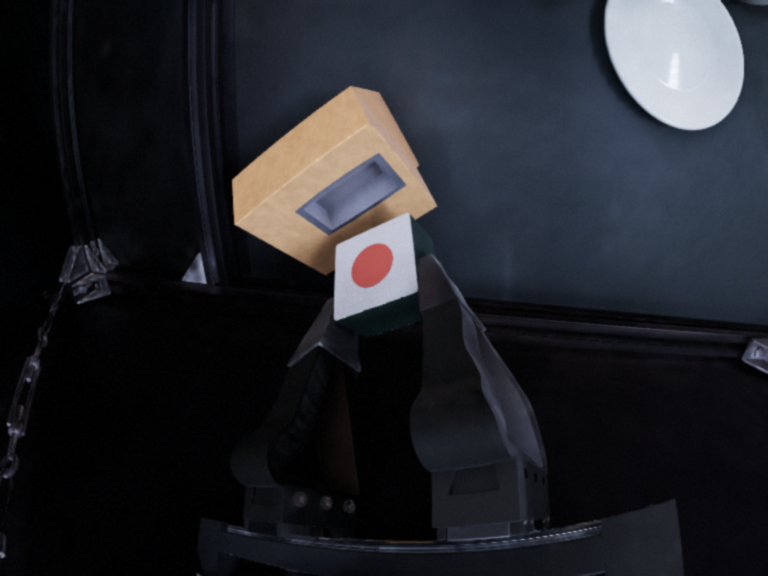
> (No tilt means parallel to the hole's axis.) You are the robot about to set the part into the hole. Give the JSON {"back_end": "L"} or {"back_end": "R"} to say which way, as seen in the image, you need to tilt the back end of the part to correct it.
{"back_end": "R"}
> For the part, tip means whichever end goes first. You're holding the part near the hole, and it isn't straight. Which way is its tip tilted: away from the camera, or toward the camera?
away
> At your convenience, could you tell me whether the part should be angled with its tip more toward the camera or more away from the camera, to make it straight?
Toward
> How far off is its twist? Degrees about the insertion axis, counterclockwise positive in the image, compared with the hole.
+2
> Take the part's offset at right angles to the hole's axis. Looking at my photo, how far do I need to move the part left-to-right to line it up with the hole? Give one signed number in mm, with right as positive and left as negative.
-6 mm
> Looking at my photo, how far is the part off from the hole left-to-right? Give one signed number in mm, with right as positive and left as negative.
+6 mm
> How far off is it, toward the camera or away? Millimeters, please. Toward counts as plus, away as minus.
-12 mm
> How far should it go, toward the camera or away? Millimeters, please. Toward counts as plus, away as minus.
+12 mm
